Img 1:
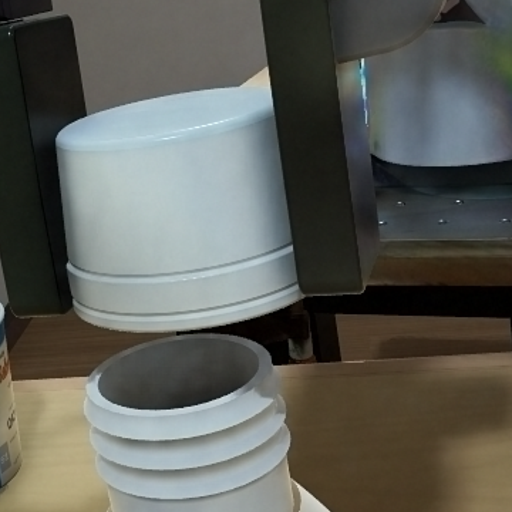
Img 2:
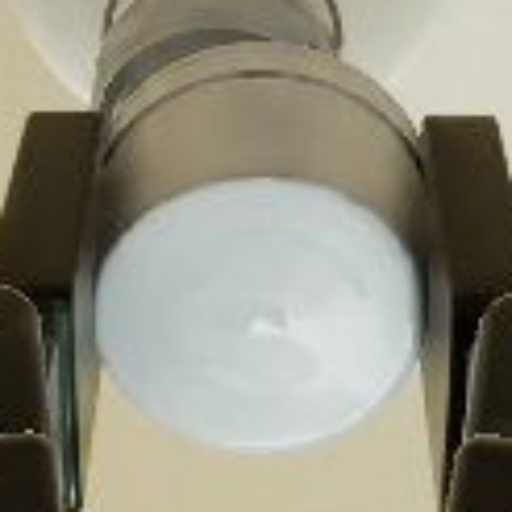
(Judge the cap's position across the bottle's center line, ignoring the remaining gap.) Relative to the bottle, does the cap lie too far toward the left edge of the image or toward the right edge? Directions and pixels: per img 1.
It lies too far toward the right edge.

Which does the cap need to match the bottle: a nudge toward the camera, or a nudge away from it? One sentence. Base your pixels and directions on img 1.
It needs a nudge away from the camera.

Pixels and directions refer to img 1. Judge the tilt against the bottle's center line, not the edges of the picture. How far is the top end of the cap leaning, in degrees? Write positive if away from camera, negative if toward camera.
+3°

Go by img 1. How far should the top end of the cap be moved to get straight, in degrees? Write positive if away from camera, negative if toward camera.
-3°

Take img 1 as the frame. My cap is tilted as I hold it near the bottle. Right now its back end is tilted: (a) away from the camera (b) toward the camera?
a
